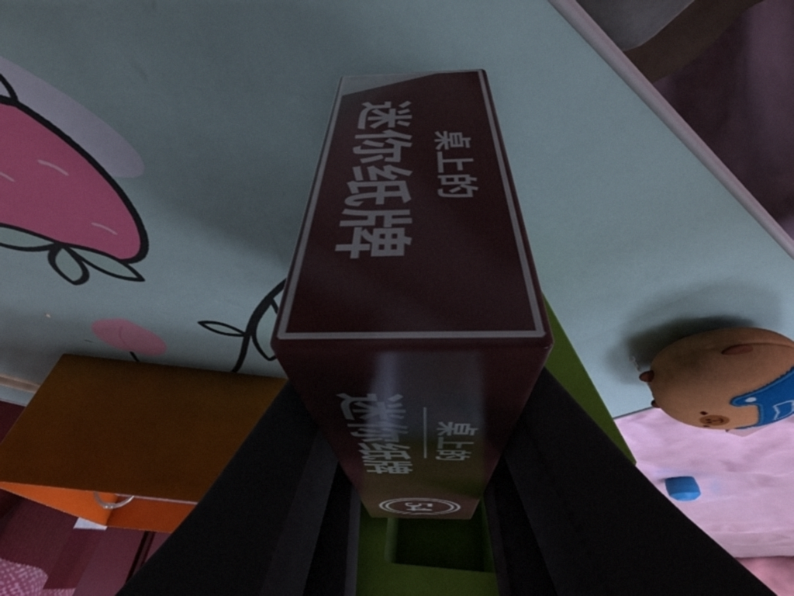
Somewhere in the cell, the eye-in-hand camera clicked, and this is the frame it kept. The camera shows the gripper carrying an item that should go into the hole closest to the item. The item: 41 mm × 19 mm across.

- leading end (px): (419, 412)
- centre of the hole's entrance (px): (445, 448)
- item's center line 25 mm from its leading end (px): (417, 354)
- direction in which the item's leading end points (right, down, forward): [0.06, 0.62, 0.78]
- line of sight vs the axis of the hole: 18°
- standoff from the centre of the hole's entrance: 9.2 mm
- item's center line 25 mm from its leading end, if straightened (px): (418, 355)
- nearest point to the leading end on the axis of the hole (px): (447, 434)
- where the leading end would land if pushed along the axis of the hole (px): (419, 427)

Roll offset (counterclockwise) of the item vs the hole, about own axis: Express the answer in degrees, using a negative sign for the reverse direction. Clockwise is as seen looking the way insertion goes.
3

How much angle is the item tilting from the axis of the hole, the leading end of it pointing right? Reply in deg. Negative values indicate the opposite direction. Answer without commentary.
0

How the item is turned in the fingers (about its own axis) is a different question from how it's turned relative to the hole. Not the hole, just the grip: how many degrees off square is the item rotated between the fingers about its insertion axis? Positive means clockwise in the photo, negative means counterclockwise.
3°

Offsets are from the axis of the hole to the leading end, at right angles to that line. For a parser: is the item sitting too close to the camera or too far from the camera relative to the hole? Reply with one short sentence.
It is too far from the camera.

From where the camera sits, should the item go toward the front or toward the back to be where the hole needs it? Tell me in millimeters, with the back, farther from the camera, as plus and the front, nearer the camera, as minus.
-4.2 mm

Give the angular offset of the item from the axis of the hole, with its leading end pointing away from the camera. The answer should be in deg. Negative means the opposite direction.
0

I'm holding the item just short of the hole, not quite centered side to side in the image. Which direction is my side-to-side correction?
Rightward.
